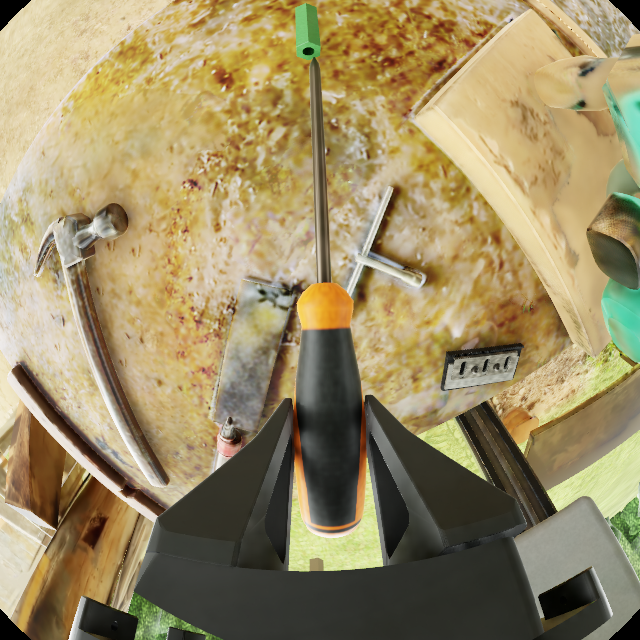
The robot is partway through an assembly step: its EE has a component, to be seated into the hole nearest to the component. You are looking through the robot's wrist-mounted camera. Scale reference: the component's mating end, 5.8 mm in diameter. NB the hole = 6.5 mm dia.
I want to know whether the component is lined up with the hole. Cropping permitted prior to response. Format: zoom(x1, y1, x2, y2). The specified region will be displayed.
zoom(260, 10, 360, 110)
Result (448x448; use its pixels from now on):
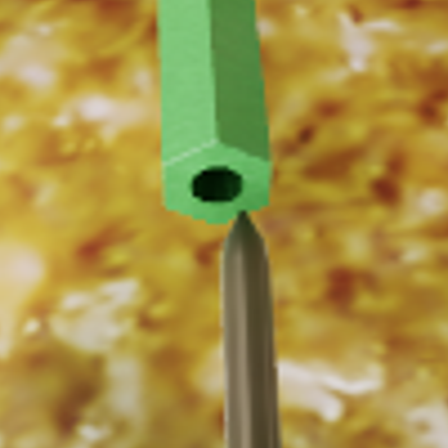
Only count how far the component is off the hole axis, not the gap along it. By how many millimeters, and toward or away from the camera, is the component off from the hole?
4.0 mm away from the camera.
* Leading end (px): (242, 213)
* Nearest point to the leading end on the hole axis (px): (217, 191)
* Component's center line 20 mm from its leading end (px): (247, 316)
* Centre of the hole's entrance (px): (217, 185)
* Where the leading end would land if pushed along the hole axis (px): (242, 206)
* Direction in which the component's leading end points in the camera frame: [-0.04, -1.00, -0.01]
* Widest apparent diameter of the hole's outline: 54 px
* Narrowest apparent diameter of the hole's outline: 37 px
